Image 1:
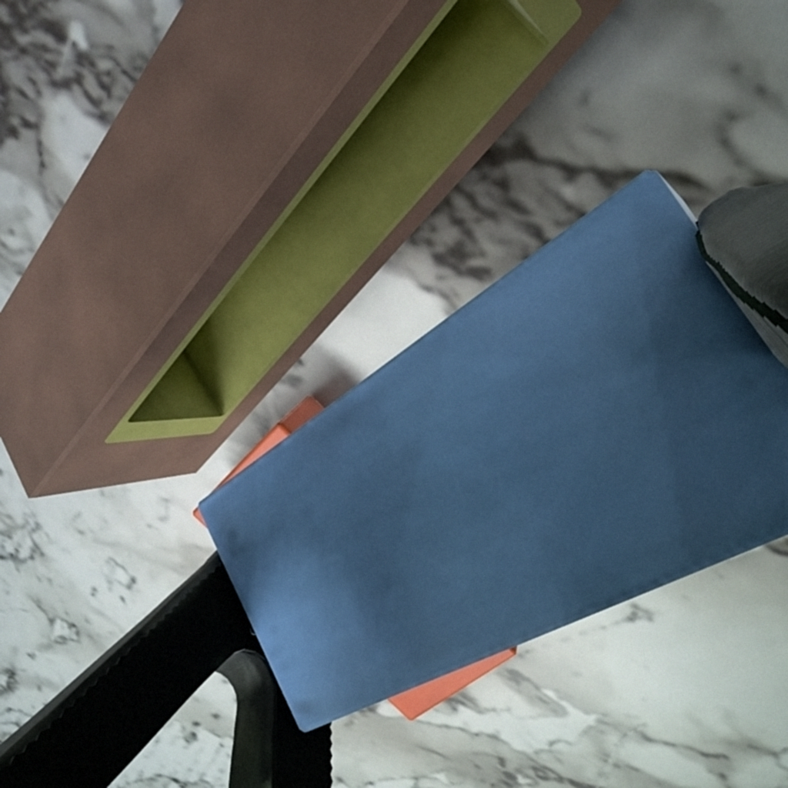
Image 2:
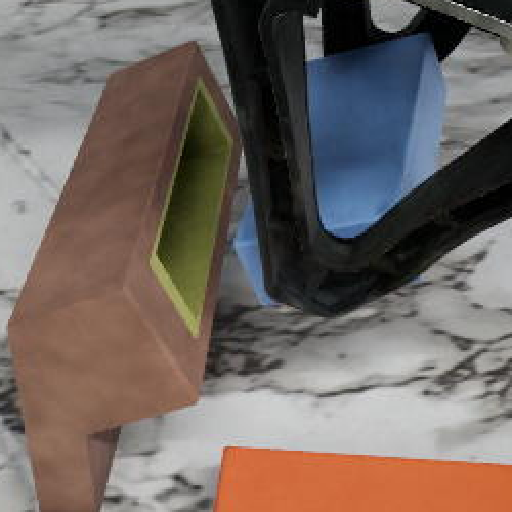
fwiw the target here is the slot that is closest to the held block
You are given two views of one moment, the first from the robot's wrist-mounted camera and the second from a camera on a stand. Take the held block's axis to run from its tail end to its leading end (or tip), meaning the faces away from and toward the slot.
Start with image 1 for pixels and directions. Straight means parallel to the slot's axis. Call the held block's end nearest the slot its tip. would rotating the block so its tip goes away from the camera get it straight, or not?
yes
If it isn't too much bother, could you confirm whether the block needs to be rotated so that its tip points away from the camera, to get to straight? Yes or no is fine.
Yes
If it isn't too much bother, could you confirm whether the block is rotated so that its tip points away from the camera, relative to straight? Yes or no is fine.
No
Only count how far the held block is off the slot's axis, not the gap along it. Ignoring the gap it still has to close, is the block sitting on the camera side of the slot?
No
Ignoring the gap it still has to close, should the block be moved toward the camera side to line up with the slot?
Yes
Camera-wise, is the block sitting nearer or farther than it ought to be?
farther
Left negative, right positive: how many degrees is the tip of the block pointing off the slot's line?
7°
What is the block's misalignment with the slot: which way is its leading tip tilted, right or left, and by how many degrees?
Right, 7 degrees
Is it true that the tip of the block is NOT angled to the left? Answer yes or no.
yes
